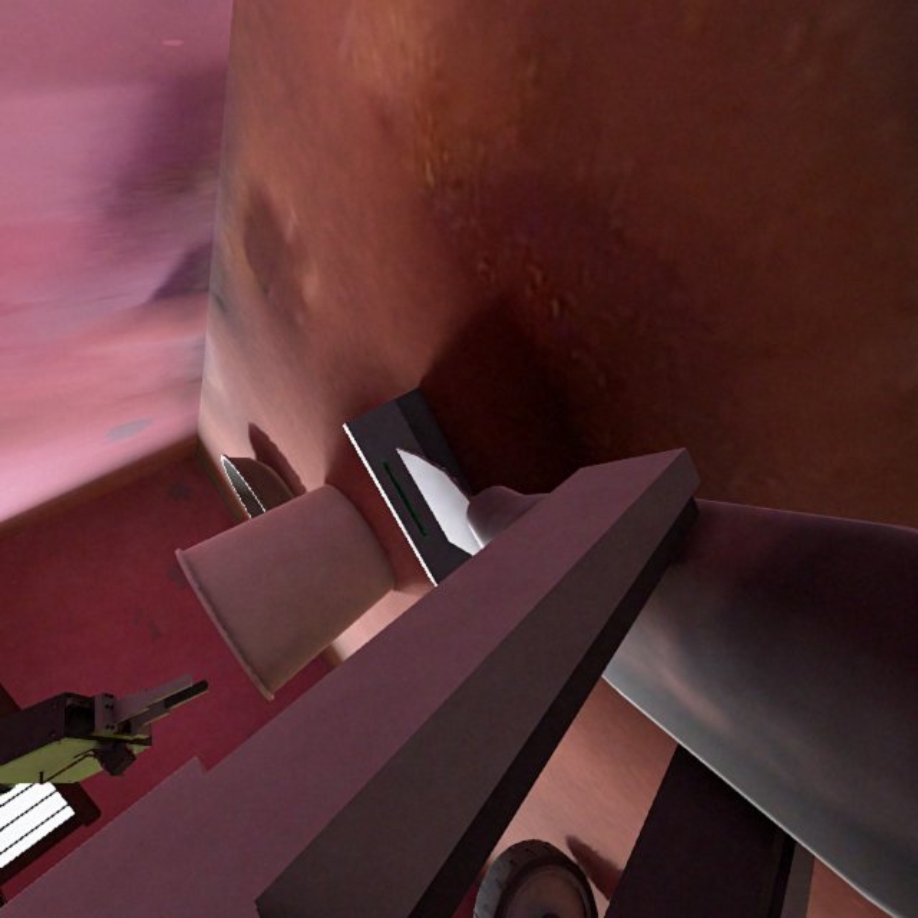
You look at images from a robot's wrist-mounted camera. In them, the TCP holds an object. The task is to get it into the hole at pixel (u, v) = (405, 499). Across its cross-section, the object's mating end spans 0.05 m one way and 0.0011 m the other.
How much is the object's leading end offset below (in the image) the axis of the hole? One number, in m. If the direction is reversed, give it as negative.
-0.010

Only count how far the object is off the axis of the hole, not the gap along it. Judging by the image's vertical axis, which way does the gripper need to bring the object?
Down

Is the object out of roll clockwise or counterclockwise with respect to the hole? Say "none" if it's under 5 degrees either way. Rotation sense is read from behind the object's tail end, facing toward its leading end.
none

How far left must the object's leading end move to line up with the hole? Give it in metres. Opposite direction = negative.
-0.003

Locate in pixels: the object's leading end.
(424, 495)

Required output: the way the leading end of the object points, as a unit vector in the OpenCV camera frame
[-0.28, -0.02, 0.96]

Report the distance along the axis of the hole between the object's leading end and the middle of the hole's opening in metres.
Unclear when looking along the axis: probably 0.043 to 0.072 m. A look from the side would settle it.

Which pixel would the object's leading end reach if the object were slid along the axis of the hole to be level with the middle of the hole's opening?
(400, 483)

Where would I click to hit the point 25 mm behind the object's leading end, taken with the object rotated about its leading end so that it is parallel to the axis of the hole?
(437, 502)
